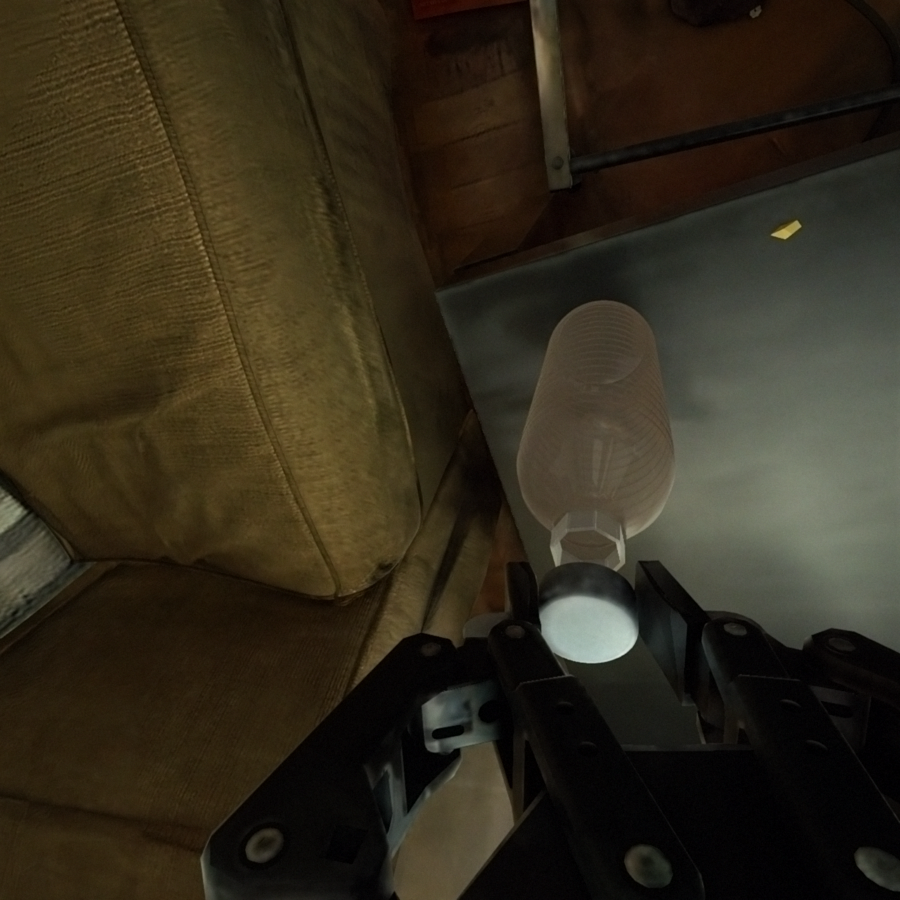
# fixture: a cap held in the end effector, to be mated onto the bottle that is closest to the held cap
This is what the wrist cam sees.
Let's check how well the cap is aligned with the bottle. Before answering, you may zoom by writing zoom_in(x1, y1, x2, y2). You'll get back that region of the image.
zoom_in(480, 500, 640, 660)
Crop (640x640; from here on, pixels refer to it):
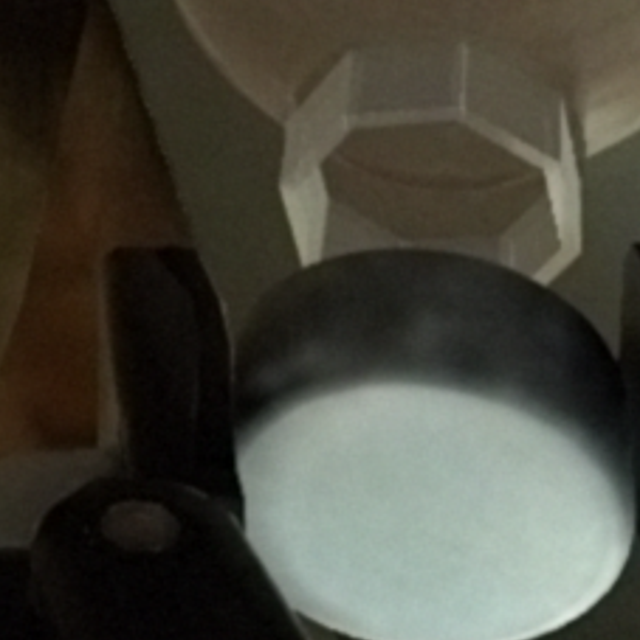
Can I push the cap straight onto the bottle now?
No. Shift the cap 1.9 mm closer to the camera. Then push it straight on.
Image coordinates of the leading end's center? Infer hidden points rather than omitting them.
(419, 391)
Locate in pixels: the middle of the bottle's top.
(428, 219)
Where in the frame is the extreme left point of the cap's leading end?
(222, 369)
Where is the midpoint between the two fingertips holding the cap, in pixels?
(409, 361)
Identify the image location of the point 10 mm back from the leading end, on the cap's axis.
(415, 491)
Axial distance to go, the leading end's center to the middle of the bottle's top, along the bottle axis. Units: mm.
17.6 mm
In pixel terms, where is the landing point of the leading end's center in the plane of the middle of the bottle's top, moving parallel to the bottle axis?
(427, 236)
